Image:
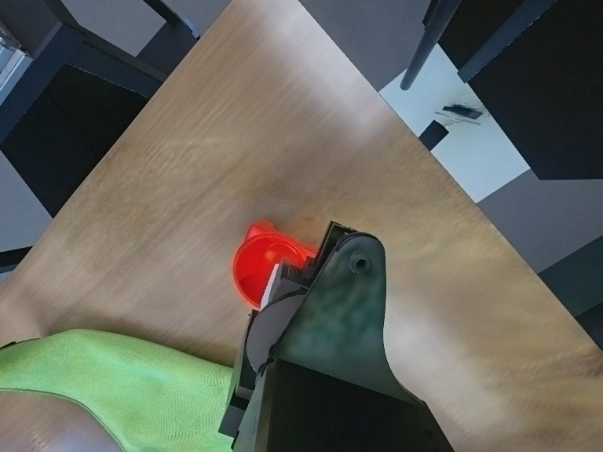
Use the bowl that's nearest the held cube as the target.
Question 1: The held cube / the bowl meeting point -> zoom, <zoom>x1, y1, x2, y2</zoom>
<zoom>190, 170, 410, 390</zoom>
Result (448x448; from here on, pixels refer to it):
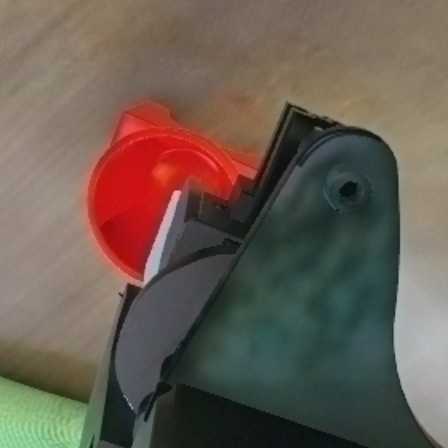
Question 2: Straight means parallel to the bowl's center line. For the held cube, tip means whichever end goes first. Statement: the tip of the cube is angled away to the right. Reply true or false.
false
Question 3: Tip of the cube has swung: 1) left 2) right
1
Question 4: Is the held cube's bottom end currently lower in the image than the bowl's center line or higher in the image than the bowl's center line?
Lower
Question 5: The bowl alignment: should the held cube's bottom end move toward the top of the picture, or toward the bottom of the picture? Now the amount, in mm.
Up, 5 mm
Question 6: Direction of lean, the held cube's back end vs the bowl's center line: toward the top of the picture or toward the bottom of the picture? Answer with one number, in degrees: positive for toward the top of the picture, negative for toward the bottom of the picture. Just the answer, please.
-2.4
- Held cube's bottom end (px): (202, 241)
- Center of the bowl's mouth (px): (164, 210)
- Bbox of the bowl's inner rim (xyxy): [94, 136, 238, 281]
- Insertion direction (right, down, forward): [0.18, -0.15, 0.97]
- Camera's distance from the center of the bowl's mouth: 16.1 cm
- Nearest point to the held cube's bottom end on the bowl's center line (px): (155, 220)
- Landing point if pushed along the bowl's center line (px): (209, 230)
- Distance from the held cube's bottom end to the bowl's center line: 14 mm
